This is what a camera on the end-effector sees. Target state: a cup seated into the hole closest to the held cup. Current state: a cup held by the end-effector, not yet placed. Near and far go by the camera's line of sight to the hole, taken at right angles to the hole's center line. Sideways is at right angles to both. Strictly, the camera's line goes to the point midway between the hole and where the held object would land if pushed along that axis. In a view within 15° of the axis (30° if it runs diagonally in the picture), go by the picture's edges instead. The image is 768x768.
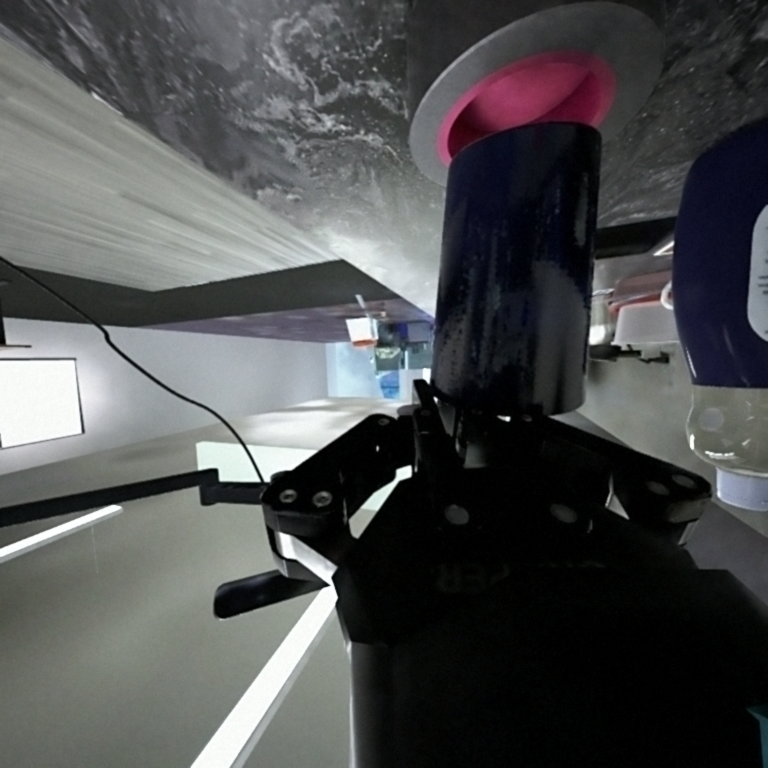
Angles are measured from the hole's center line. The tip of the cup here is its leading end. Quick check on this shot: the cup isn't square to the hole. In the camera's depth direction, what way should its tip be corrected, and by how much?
Away from the camera, 12°
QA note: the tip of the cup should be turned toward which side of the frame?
Left
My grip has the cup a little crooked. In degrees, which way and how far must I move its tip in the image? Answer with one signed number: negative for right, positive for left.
5°
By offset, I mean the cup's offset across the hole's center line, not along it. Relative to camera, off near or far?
Near
